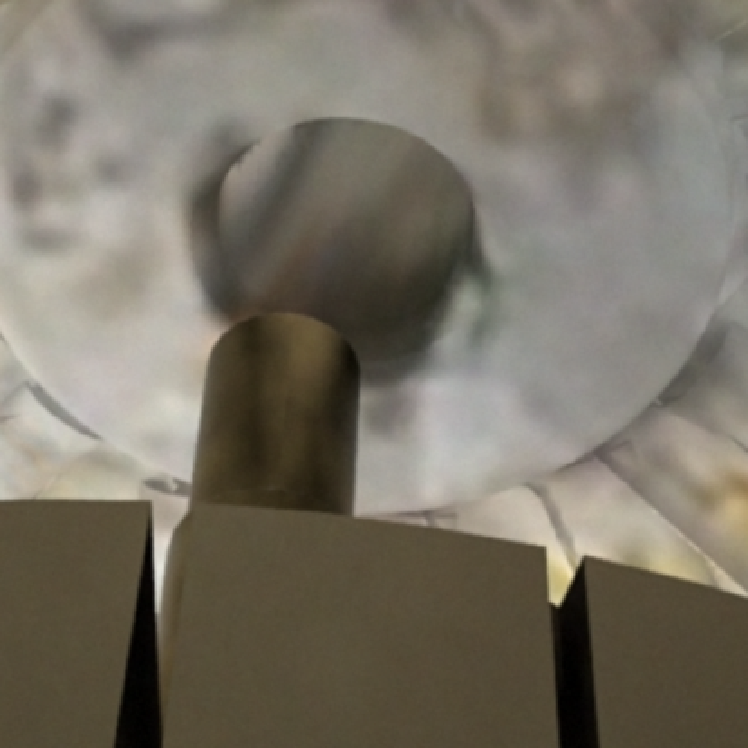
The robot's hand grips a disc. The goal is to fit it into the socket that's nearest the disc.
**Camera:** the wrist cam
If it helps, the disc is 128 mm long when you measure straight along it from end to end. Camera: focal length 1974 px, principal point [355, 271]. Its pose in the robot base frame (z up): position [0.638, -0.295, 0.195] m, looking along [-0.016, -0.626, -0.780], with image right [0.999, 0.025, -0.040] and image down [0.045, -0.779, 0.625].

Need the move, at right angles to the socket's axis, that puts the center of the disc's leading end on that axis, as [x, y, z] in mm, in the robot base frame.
[4.8, 11.1, 0.0]
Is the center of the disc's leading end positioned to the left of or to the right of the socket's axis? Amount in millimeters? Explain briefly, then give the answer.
Leading end at [283, 370], socket at [343, 247]
Gap along the axis ≈ 3.3 mm
Pushed straight in, it lands at [286, 345]
Its miss has a component of 48.3 px left
Scale that way ≈ 11.74 px/mm
Offset = 48.3 / 11.74 = 4.1 mm
Final answer: 4.1 mm left
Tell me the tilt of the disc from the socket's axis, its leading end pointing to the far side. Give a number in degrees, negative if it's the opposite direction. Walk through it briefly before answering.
If it were straight, the disc would be seen about 42° from end-on
It's seen about 41° from end-on
Its back end leans 42 - 41 = 1° to the near side, so its leading end points to the far side
Final answer: +1
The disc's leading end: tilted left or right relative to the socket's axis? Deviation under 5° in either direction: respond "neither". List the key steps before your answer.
Leading end at [283, 370]
30 mm back along its center line: [260, 638]
If it were straight, that would be at [256, 640]
The difference has a component of 4.0 px right
At about 13.56 px/mm, that's 4.0 / 13.56 = 0.3 mm
Its back end leans asin(0.3 / 30) = 1° that way, so its leading end points left
Final answer: neither
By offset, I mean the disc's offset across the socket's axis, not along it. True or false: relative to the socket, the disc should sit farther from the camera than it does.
False
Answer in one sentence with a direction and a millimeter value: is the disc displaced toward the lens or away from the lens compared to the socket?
It is displaced 11.4 mm away from the lens.
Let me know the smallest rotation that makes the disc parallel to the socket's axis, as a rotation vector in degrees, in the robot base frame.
[0, -1, 0]
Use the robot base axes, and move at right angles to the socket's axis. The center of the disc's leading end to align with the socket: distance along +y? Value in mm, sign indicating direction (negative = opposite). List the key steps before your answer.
Move right ≈ 4.1 mm, along [1.00, -0.06, 0.00]
Move to the far side ≈ -11.4 mm, along [-0.06, -1.00, 0.00]
y: 4.1 × -0.06 + -11.4 × -1.0 = 11.2 mm
Final answer: +11.2
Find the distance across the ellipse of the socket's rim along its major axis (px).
302
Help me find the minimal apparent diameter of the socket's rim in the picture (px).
237
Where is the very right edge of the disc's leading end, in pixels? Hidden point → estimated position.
[360, 376]
